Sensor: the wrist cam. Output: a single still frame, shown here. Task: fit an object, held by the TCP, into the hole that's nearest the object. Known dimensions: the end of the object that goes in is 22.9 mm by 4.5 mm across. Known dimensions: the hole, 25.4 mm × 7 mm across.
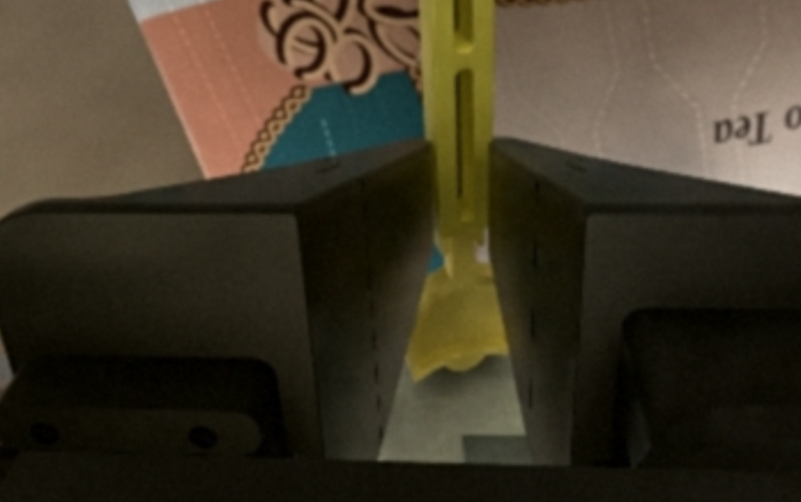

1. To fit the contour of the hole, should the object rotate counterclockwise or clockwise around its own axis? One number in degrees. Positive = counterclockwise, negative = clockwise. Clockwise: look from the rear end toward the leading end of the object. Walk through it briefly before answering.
Across its leading end, its midline runs from (410, 375) to (511, 348)
Matched to the hole, that would run from (408, 359) to (515, 364)
So it's rolled about 23° counterclockwise
=> -23
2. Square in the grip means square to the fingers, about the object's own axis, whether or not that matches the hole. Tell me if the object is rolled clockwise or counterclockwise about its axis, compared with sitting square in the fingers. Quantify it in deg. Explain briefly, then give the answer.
Across its leading end, its midline runs from (410, 375) to (511, 348)
Square in the fingers, that would run from (408, 361) to (515, 363)
So it's rolled about 21° counterclockwise
=> Counterclockwise, 21°
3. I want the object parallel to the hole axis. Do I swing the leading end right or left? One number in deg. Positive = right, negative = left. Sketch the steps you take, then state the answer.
Leading end at (461, 362)
50 mm back along its center line: (457, 147)
If it were straight, that would be at (434, 145)
The difference has a component of 23.0 px right
At about 6.3 px/mm, that's 23.0 / 6.3 = 3.7 mm
Its rear end leans asin(3.7 / 50) = 4° that way, so its leading end points left
=> 4
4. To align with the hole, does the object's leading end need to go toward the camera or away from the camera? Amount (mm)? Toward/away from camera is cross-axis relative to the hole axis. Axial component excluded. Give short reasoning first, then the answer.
Leading end at (461, 362), hole at (529, 450)
Gap along the axis ≈ 8.3 mm
Pushed straight in, it lands at (465, 390)
Its miss has a component of 64.7 px away from the camera
Scale that way ≈ 4.21 px/mm
Offset = 64.7 / 4.21 = 15.4 mm
=> Toward, 15.4 mm
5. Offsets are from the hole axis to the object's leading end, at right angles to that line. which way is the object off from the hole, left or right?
left
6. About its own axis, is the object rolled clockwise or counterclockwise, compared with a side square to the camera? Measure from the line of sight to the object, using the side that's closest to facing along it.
Counterclockwise
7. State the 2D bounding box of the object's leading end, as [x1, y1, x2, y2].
[407, 340, 516, 384]
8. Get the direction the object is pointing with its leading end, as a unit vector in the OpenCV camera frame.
[0.06, 0.80, 0.60]
